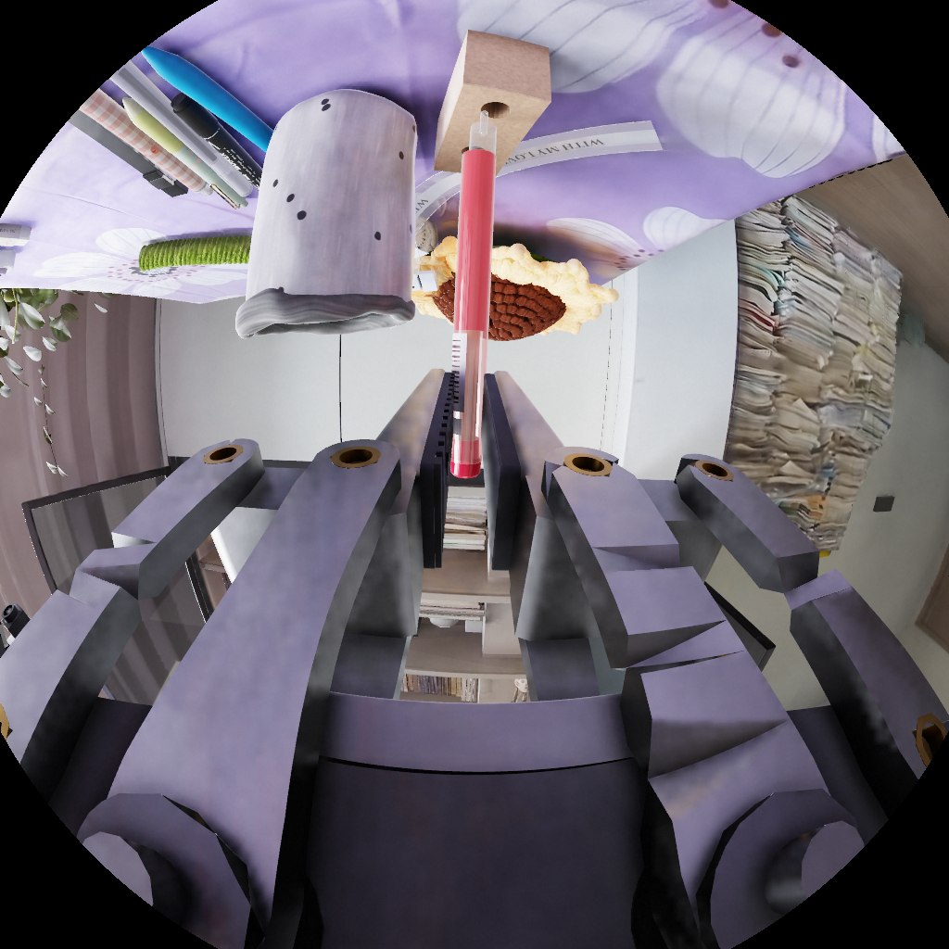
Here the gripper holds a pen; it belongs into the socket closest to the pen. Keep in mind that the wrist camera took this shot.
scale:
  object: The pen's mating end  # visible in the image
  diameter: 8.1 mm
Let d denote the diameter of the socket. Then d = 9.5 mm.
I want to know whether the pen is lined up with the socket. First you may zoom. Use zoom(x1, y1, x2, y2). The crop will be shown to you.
zoom(420, 80, 520, 180)
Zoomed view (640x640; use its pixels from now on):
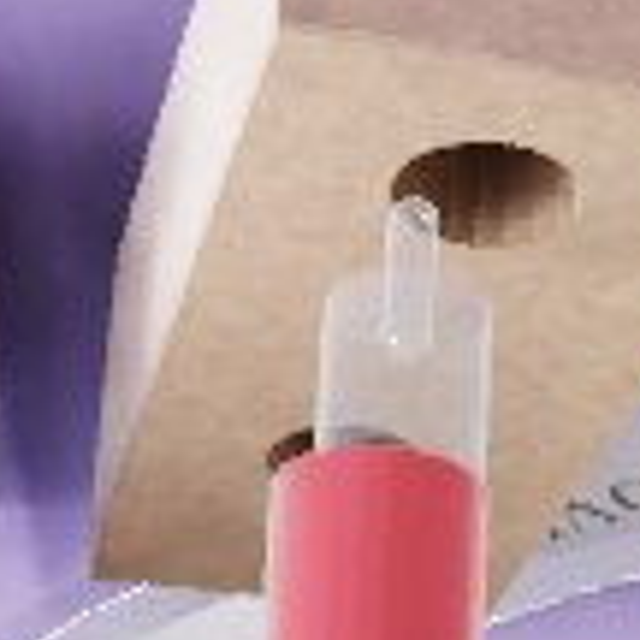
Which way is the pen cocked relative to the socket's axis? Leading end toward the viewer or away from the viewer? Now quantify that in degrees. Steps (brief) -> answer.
If it were straight, the pen would be seen about 51° from end-on
It's seen about 54° from end-on
Its tail end leans 54 - 51 = 3° away from the viewer, so its leading end points toward the viewer
Answer: 3° toward
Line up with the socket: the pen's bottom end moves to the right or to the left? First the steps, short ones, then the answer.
Leading end at (414,201), socket at (487,196)
Gap along the axis ≈ 0.1 mm
Pushed straight in, it lands at (414,199)
Its miss has a component of 72.1 px to the left
Scale that way ≈ 20.4 px/mm
Offset = 72.1 / 20.4 = 3.5 mm
Answer: right
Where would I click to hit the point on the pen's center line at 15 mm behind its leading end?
(403,424)
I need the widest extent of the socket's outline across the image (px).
196
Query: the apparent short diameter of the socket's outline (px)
105
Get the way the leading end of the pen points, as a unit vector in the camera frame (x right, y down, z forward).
[0.04, -0.94, -0.34]
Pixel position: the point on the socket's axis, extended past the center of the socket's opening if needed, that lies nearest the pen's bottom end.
(487,197)
